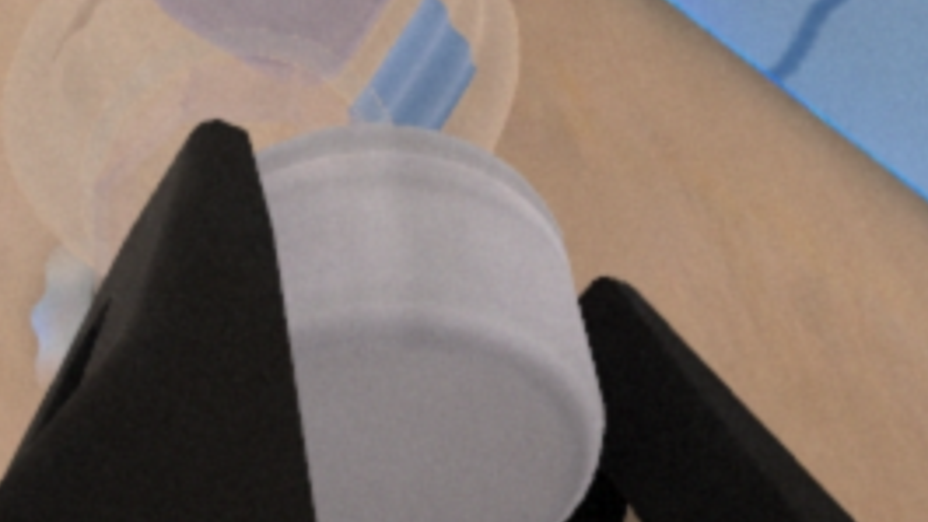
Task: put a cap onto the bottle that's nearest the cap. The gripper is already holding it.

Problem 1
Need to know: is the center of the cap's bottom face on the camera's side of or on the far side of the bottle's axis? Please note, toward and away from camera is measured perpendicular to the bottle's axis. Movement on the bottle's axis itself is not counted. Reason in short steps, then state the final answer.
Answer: Leading end at (367, 262), bottle at (238, 244)
Gap along the axis ≈ 8.2 mm
Pushed straight on, it lands at (364, 228)
Its miss has a component of 19.3 px towards the camera
Scale that way ≈ 10.66 px/mm
Offset = 19.3 / 10.66 = 1.8 mm
Answer: Camera's side
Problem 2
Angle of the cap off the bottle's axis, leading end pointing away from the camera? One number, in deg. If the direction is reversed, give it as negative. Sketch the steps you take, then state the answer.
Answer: If it were straight, the cap would be seen about 21° from end-on
It's seen about 44° from end-on
Its tail end leans 44 - 21 = 23° away from the camera, so its leading end points towards the camera
Answer: -23
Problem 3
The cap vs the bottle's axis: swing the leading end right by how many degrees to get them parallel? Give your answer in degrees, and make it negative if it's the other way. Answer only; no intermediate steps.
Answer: +1
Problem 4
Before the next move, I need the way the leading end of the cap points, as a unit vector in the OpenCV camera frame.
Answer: [-0.08, -0.58, 0.81]
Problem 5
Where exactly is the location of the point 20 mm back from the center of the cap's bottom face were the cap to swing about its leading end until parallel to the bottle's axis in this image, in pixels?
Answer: (378, 367)
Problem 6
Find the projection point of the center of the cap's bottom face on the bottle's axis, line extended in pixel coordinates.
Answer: (232, 279)
